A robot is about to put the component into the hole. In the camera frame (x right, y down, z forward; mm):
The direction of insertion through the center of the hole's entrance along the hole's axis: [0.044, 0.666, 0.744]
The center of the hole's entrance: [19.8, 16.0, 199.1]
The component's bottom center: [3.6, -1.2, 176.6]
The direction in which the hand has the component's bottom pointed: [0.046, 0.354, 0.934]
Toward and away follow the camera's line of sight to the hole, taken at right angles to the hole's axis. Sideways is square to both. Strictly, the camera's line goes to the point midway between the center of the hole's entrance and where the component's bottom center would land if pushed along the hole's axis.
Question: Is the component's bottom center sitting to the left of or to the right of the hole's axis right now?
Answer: left
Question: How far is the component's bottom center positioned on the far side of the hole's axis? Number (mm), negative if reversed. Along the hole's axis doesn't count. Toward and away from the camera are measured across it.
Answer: -3
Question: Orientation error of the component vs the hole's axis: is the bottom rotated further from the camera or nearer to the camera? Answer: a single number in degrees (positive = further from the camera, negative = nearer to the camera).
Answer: +21
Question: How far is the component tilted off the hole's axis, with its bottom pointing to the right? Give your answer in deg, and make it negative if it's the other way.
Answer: -1
